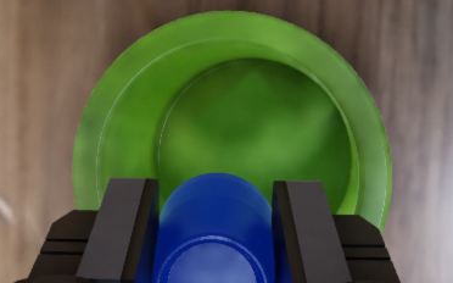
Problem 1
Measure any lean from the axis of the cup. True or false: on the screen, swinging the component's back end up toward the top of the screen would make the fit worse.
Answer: False

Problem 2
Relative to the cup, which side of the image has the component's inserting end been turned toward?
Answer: Left

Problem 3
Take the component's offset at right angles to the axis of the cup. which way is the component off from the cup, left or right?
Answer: left

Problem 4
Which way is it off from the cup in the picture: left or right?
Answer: Left

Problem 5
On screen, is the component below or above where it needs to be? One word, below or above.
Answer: below
